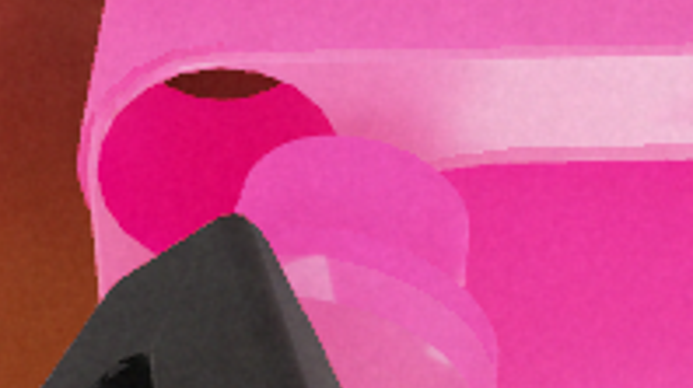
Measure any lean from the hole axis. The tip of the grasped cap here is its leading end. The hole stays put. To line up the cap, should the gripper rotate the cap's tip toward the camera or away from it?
Rotate the tip 11° away from the camera.
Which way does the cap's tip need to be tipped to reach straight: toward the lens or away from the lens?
Away from the lens, by 11°.
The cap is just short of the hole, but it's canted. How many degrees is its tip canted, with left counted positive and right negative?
-15°
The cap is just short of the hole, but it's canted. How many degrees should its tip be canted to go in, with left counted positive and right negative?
+15°
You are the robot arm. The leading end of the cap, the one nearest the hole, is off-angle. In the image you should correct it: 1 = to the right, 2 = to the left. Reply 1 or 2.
2
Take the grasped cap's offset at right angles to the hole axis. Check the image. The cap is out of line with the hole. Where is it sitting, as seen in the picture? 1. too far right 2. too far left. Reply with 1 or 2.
1
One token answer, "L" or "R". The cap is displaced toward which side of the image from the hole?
R
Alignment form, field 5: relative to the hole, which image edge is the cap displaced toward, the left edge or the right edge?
Right edge
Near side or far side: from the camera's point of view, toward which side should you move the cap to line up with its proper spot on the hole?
Near side
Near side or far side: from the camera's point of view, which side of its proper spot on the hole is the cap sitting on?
Far side
